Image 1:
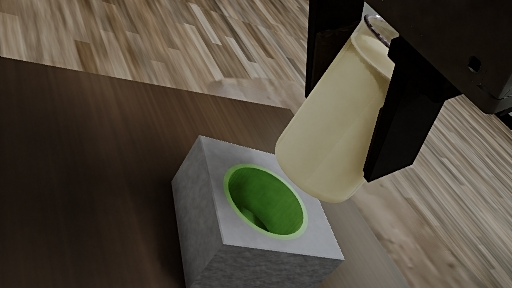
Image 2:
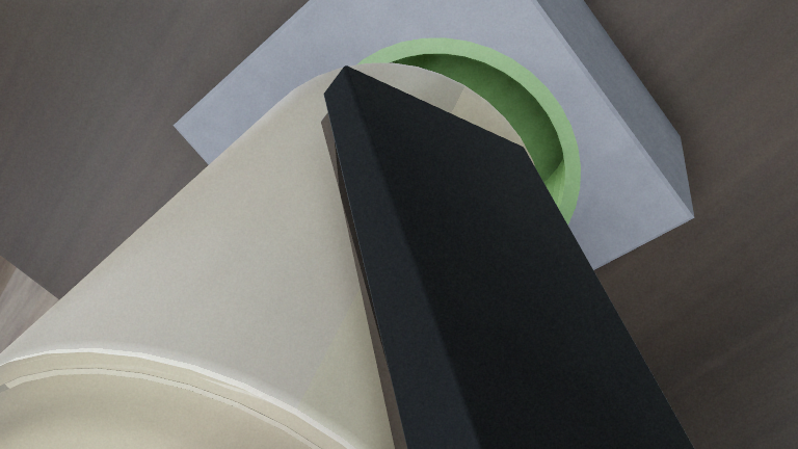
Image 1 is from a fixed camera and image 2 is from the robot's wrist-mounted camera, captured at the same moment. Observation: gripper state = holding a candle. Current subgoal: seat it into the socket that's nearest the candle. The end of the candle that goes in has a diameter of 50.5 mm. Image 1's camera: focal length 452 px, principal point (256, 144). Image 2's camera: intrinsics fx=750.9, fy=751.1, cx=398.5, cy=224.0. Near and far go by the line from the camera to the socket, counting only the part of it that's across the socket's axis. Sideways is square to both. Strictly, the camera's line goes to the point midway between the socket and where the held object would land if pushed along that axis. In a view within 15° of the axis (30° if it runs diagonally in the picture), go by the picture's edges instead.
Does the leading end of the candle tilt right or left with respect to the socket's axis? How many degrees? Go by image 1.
1 degree right
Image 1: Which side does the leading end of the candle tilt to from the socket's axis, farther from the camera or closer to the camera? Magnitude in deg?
1 degree farther
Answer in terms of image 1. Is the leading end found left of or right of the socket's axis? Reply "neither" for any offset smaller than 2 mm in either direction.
Right
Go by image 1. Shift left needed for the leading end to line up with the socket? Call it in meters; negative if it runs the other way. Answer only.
+0.0097
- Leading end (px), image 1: (312, 169)
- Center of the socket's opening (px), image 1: (266, 199)
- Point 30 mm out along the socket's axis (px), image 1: (293, 164)
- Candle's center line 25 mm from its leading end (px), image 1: (338, 137)
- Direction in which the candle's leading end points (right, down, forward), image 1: [-0.48, 0.71, 0.52]
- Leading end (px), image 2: (396, 203)
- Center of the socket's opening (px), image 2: (441, 172)
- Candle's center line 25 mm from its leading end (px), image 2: (352, 284)
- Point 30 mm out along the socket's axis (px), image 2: (407, 241)
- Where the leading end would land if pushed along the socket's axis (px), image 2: (438, 129)
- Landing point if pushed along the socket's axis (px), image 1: (280, 208)
